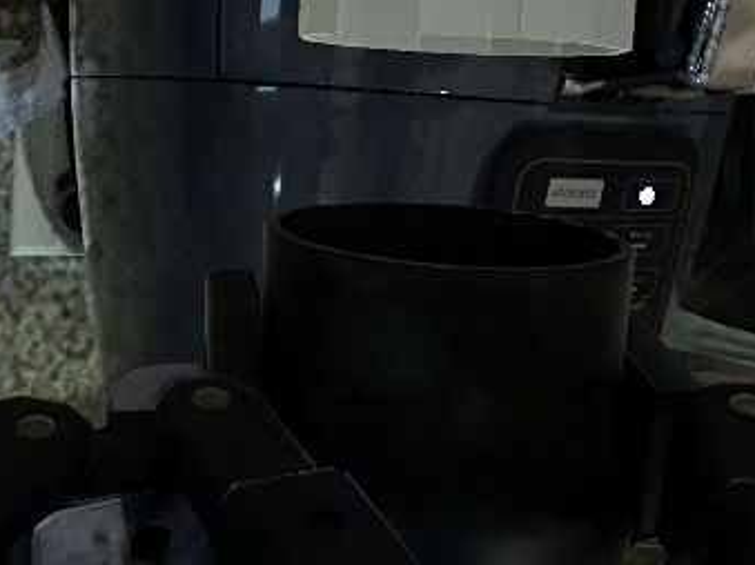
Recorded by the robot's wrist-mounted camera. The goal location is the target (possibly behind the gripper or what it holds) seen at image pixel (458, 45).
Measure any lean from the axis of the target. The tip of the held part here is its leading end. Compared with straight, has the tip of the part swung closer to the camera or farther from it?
closer
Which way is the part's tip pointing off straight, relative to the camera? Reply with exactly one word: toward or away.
toward
